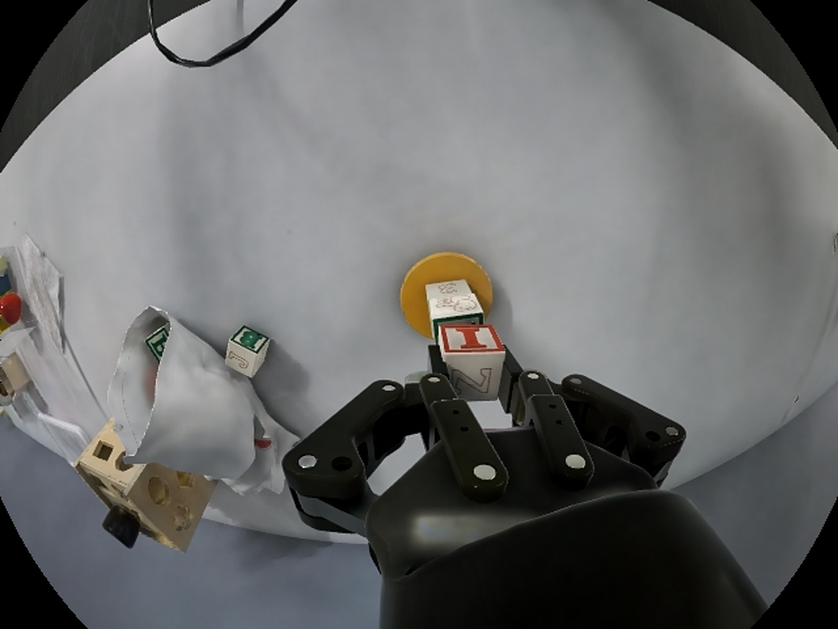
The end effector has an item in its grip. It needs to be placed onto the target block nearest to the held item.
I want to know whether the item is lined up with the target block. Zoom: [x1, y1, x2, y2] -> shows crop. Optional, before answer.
[400, 280, 540, 420]
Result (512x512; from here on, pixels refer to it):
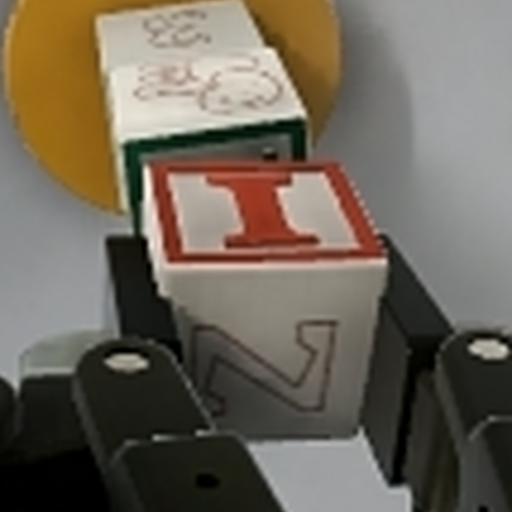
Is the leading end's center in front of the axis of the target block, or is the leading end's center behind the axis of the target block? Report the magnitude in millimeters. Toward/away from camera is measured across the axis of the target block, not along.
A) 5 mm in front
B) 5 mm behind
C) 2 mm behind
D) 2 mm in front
C
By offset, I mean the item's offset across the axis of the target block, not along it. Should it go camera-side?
Yes.
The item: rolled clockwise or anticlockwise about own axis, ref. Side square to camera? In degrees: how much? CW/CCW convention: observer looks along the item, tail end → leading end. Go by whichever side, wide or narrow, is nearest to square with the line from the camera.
Clockwise, 17.9 deg
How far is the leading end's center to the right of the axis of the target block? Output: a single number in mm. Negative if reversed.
+1
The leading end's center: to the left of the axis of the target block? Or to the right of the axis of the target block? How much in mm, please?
Right, 1 mm
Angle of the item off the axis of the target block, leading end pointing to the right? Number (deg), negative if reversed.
-0.2
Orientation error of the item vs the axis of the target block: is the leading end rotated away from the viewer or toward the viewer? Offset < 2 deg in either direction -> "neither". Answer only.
neither
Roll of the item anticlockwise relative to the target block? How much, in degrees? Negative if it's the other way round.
-8.5
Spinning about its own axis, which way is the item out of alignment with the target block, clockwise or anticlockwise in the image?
It's out clockwise.
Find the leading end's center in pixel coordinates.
(236, 246)
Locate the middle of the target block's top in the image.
(221, 210)
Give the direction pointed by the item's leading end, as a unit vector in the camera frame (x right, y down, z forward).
[-0.02, -0.41, 0.91]
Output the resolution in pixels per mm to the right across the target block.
6.2
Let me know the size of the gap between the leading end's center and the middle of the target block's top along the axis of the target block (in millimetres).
8 mm
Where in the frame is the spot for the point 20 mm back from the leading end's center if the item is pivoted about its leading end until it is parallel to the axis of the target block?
(256, 318)
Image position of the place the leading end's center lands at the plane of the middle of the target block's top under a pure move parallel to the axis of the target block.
(229, 221)
